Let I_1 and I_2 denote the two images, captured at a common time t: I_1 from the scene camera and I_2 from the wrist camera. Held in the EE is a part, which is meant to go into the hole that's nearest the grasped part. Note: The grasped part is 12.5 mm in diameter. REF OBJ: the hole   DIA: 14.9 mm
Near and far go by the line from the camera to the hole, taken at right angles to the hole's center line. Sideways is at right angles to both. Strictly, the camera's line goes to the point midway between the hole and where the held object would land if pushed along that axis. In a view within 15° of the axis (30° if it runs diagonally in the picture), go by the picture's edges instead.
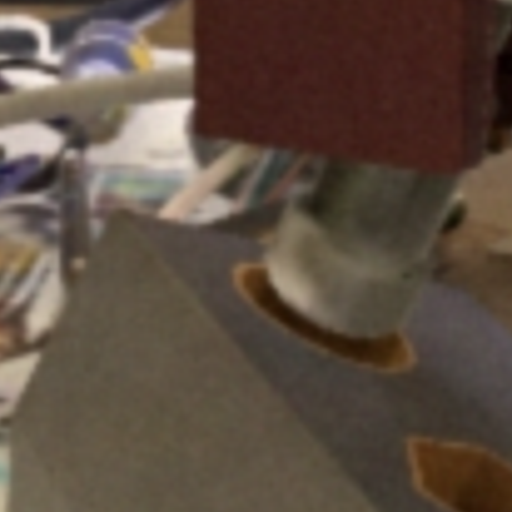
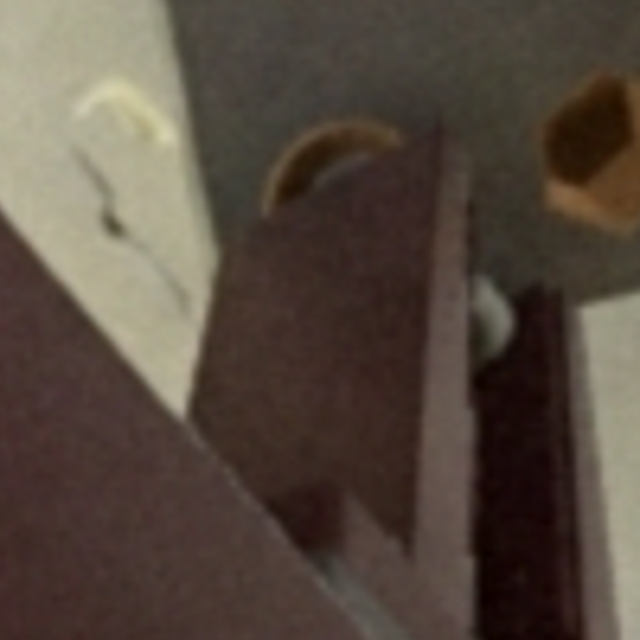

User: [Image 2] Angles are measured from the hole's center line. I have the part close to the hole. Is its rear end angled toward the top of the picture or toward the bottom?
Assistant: Bottom

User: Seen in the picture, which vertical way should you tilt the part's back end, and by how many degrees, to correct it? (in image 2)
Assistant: Up, 6°

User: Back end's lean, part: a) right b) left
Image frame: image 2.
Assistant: a

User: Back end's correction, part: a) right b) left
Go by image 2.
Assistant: b
